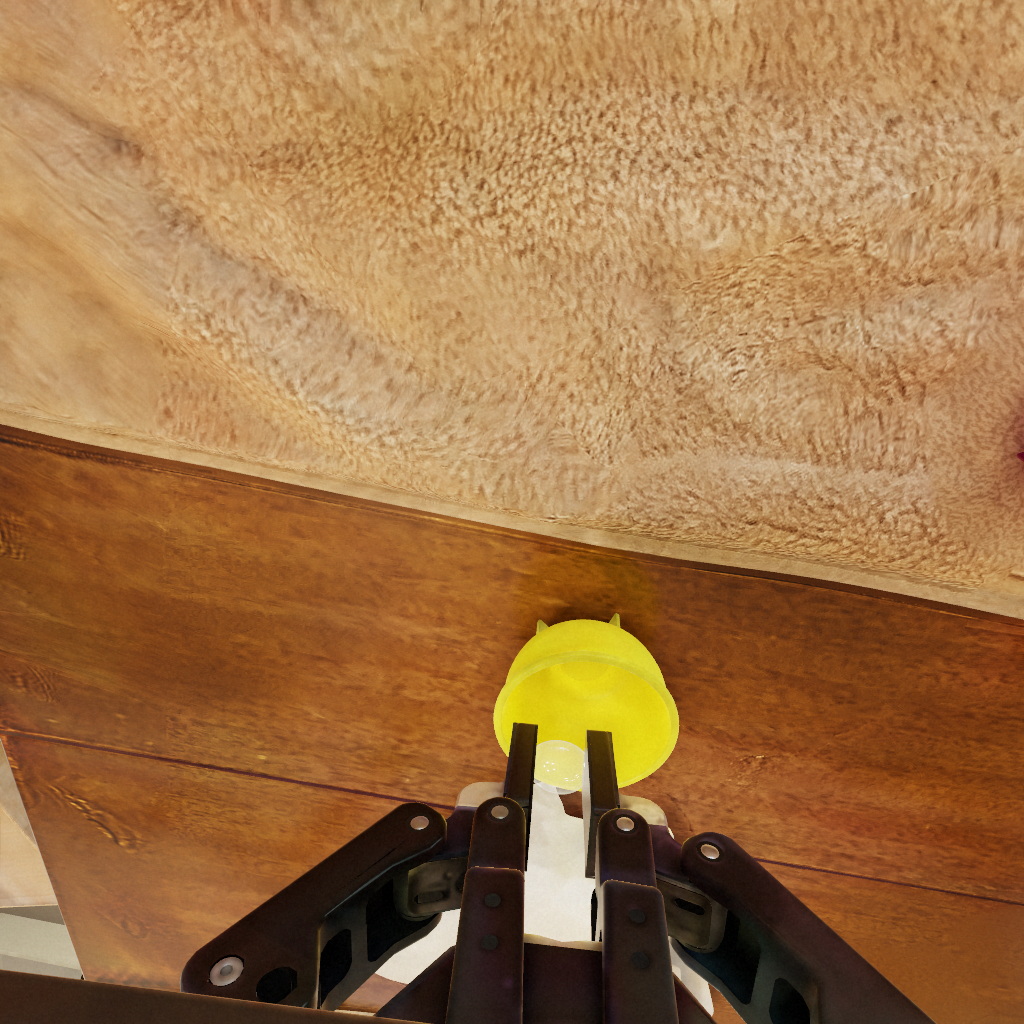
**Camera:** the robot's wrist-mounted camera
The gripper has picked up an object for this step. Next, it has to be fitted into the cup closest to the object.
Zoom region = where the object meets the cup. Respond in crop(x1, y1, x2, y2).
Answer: crop(320, 470, 770, 920)
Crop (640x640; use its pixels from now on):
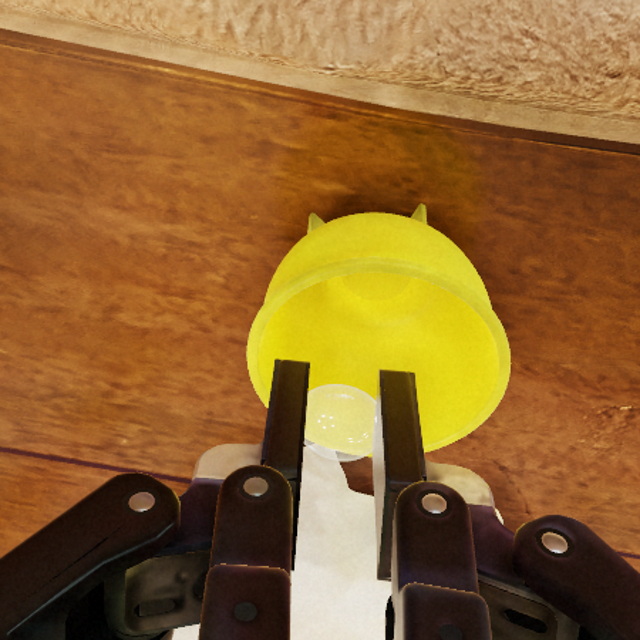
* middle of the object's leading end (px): (339, 412)
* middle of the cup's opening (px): (376, 367)
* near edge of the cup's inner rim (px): (379, 273)
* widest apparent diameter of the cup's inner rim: 242 px
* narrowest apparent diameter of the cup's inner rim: 177 px
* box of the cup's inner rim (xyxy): [257, 273, 498, 450]
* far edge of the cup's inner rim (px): (374, 451)
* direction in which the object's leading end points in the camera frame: [0.09, -0.41, 0.91]
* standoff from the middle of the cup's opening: 13.6 mm
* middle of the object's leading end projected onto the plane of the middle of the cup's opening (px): (341, 365)
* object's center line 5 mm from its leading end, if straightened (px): (339, 431)
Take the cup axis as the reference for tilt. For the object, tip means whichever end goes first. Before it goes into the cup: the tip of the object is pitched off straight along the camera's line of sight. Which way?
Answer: Away from the lens
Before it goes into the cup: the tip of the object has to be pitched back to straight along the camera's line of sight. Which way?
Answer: Toward the lens
